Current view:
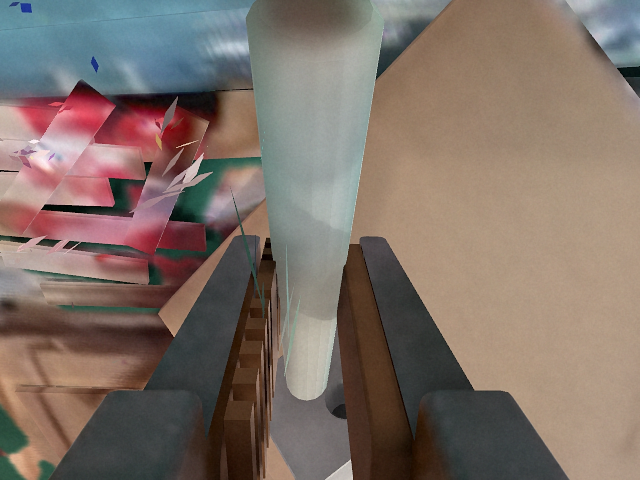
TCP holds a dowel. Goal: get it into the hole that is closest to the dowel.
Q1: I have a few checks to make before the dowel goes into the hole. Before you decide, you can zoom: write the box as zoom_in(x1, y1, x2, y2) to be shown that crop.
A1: zoom_in(210, 260, 380, 430)
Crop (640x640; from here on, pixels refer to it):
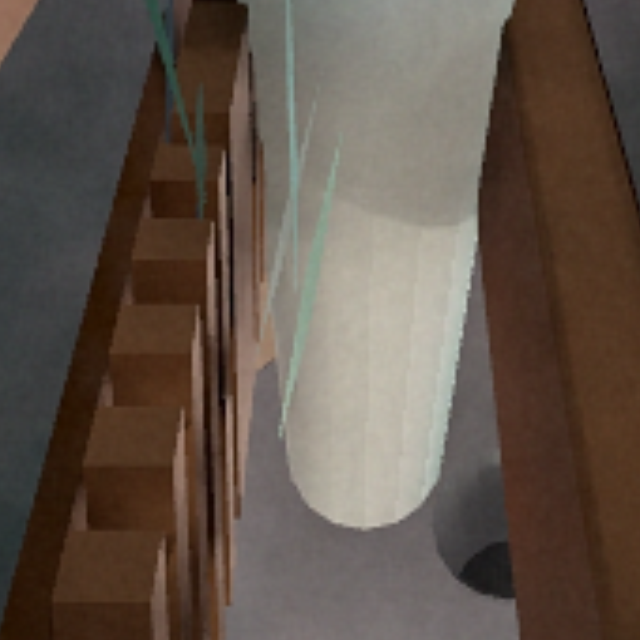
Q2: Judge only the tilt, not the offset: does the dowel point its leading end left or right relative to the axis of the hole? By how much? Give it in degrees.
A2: left, 6 deg
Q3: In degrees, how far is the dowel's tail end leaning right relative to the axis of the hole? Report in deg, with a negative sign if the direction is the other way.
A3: 6
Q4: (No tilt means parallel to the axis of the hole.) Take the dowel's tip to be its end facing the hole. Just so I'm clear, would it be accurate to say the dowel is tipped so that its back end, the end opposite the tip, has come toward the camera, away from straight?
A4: Yes
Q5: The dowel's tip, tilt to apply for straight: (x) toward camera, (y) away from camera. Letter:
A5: x
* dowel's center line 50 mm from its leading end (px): (373, 123)
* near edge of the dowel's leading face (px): (378, 531)
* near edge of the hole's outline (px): (524, 597)
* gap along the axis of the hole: 15.0 mm
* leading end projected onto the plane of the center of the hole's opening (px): (385, 524)
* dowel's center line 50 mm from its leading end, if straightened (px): (247, 47)
